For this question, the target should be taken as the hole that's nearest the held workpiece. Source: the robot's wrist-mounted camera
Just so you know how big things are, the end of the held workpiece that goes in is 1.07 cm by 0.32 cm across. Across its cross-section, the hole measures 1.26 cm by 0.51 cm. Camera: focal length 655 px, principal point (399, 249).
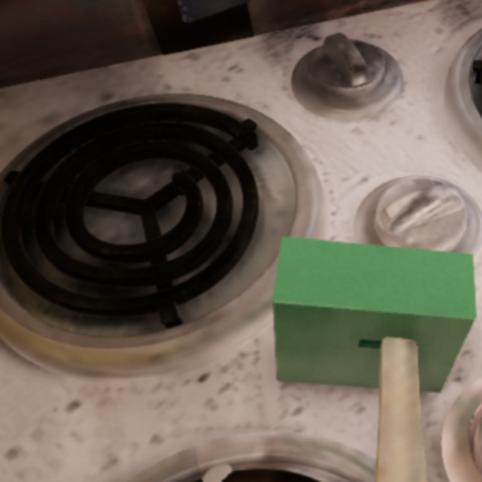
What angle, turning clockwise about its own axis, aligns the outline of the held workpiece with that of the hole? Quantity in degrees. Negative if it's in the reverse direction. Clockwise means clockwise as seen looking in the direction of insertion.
-1
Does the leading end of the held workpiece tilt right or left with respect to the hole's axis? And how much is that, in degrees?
0°
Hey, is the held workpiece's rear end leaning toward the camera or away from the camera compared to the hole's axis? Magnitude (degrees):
Toward, 8°
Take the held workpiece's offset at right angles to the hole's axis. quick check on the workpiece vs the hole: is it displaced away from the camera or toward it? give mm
toward the camera, 7.0 mm
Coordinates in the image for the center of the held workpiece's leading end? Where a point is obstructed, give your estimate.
(398, 341)
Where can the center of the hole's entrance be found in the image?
(379, 344)
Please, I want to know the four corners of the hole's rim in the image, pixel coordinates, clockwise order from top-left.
(359, 339), (401, 342), (399, 350), (358, 347)
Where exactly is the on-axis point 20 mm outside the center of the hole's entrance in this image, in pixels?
(377, 407)
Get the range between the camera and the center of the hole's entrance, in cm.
20.1 cm
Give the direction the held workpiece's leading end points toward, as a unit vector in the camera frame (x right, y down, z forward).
[0.01, -0.73, 0.68]
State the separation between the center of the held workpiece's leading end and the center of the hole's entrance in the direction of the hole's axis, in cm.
0.22 cm
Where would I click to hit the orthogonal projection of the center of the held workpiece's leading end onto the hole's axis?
(379, 351)
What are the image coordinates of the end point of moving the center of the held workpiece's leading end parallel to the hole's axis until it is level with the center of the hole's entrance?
(398, 334)
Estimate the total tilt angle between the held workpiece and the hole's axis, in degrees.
8°
